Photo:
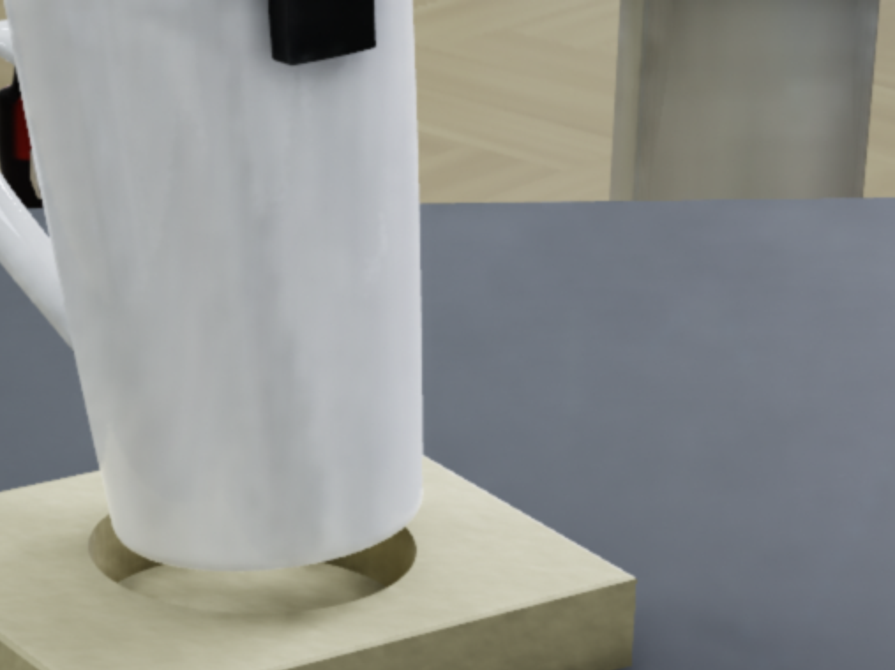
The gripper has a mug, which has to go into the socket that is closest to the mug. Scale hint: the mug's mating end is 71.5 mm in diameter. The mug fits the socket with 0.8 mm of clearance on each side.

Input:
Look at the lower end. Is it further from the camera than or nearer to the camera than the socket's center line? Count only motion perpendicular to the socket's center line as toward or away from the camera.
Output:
nearer
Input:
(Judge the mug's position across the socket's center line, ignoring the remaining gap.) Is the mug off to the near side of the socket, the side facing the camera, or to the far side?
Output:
near
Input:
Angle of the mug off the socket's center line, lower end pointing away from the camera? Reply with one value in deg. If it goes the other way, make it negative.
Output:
-2
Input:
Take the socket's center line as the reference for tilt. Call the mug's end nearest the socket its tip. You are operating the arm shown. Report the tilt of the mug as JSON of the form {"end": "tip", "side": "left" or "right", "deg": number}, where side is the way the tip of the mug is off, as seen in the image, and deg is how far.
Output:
{"end": "tip", "side": "right", "deg": 7}
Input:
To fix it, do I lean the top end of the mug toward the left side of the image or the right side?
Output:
Right side
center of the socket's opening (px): [253, 545]
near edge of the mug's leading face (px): [268, 572]
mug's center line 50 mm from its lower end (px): [245, 298]
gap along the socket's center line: 9.6 mm
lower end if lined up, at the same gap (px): [254, 505]
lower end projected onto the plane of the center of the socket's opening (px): [268, 554]
